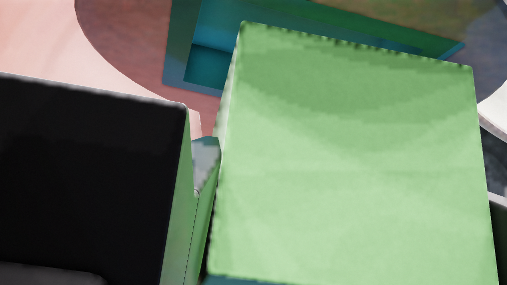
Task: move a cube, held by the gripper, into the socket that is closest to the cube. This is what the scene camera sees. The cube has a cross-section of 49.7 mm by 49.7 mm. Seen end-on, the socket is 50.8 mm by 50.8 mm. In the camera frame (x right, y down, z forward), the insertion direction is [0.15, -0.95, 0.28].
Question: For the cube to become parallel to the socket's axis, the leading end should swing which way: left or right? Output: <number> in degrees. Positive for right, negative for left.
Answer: +3
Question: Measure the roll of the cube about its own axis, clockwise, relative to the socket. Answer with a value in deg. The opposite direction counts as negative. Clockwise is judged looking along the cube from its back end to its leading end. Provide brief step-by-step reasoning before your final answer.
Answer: Across its leading end, its midline runs from [224, 83] to [415, 119]
Matched to the socket, that would run from [225, 80] to [412, 121]
So it's rolled about 3° counterclockwise
Final answer: -3
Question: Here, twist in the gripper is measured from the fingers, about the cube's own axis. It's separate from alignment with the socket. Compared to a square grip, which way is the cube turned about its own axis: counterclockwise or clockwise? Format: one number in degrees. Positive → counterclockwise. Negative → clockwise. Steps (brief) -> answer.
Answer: Across its leading end, its midline runs from [224, 83] to [415, 119]
Square in the fingers, that would run from [224, 84] to [416, 118]
So it's rolled about 0°
Final answer: 0
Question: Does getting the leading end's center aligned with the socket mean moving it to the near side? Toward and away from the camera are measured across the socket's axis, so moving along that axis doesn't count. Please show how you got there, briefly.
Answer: Leading end at [322, 101], socket at [285, 67]
Gap along the axis ≈ 10.1 mm
Pushed straight in, it lands at [327, 65]
Its miss has a component of 7.3 px to the near side
Scale that way ≈ 1.72 px/mm
Offset = 7.3 / 1.72 = 4.2 mm
Final answer: no
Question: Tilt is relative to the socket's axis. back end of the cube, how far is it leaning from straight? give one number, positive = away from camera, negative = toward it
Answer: -9°
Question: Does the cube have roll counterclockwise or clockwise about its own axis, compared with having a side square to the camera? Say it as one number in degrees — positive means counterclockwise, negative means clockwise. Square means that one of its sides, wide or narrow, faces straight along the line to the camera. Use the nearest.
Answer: -17
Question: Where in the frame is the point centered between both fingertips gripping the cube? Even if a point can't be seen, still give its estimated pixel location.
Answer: [310, 177]
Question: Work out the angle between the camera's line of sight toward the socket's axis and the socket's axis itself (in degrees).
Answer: 64
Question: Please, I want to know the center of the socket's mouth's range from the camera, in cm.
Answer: 13.0 cm
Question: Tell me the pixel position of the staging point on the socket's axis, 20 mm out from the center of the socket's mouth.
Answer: [275, 138]
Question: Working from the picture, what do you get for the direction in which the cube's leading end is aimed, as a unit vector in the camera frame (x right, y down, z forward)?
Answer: [0.10, -0.90, 0.43]
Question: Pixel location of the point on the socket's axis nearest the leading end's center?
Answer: [280, 103]
